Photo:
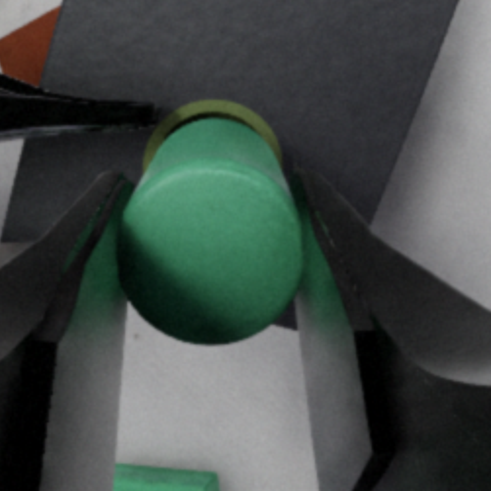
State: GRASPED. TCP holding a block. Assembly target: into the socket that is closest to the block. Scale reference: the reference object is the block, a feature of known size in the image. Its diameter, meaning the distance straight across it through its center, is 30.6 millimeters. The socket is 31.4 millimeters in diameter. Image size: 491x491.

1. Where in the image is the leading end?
[214, 184]

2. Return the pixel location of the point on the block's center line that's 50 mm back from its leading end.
[211, 238]

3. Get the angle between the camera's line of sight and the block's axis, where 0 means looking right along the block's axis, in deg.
10 degrees

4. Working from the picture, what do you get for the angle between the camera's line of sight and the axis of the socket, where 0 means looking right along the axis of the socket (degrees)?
20 degrees

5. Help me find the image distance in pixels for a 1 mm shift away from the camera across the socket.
3.5

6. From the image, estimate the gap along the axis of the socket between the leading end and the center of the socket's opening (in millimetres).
33.7 mm

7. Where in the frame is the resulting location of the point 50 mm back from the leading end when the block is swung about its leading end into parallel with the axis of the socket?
[215, 287]

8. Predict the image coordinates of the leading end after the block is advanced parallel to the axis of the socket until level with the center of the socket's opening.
[214, 139]

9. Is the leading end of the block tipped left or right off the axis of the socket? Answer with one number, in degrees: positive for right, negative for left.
1

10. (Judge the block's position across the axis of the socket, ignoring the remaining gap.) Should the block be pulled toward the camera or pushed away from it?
pushed

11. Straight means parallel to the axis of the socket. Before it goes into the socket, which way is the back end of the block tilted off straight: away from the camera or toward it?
The back end is tilted 10° toward the camera.

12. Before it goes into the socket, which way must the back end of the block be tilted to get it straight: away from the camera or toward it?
The back end must be tilted 10° away from the camera.
